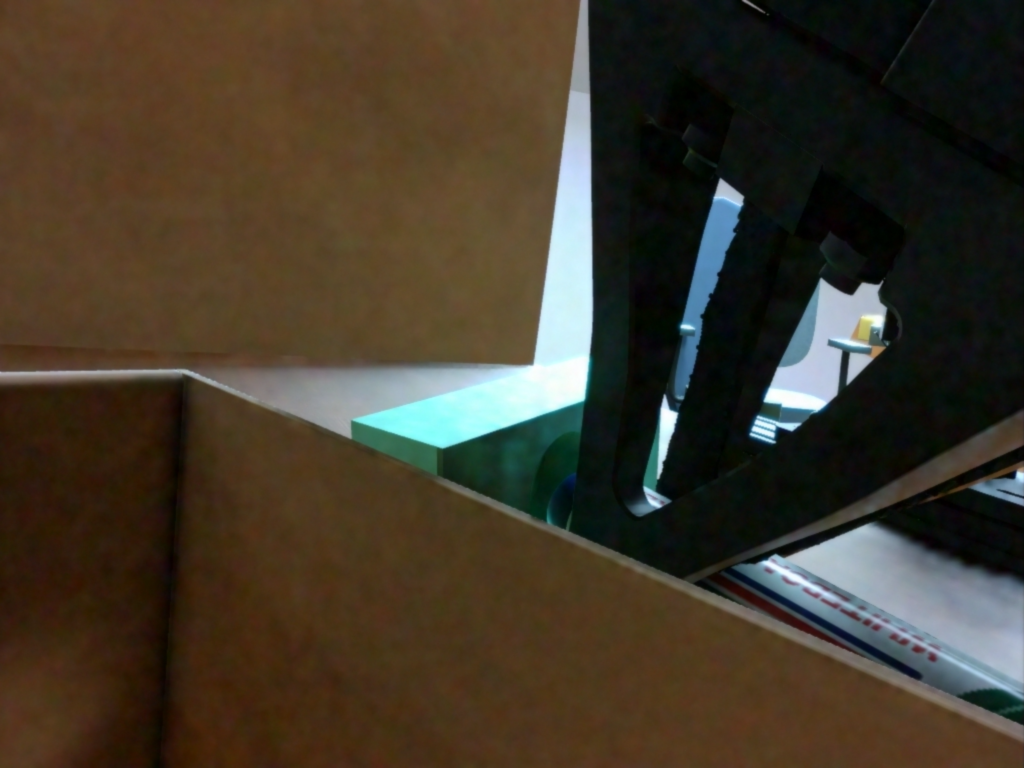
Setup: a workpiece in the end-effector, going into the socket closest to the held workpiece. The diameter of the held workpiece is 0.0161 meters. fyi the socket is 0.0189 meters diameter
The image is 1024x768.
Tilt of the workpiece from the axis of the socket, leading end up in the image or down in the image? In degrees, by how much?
Up, 9°
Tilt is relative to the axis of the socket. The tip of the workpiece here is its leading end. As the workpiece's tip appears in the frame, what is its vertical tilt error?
Tip tilted up
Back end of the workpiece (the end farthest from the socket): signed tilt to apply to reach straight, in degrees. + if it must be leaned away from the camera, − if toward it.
9°
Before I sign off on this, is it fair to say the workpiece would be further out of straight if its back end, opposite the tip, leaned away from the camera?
No
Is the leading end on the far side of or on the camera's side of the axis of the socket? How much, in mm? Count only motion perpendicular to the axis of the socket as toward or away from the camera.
Far side, 1 mm
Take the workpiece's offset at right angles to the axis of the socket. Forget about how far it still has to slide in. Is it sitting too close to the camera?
No
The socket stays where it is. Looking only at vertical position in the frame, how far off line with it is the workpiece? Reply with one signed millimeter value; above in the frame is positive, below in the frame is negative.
-2 mm
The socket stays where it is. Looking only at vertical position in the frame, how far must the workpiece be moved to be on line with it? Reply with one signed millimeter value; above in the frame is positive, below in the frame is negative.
+2 mm
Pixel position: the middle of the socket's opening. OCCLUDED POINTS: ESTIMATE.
(565, 485)
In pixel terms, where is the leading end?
(570, 502)
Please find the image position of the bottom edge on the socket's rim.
(548, 539)
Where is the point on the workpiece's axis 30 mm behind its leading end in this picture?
(708, 583)
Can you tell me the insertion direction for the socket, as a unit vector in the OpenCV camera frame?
[-0.76, -0.17, 0.63]
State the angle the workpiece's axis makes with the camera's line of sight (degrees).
49°
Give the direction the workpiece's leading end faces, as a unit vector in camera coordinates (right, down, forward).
[-0.60, -0.27, 0.75]
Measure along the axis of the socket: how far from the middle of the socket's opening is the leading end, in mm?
1 mm
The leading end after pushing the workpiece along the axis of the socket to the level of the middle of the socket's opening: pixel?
(563, 500)
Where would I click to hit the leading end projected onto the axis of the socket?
(572, 487)
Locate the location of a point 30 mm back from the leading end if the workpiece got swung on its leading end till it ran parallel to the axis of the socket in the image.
(735, 555)
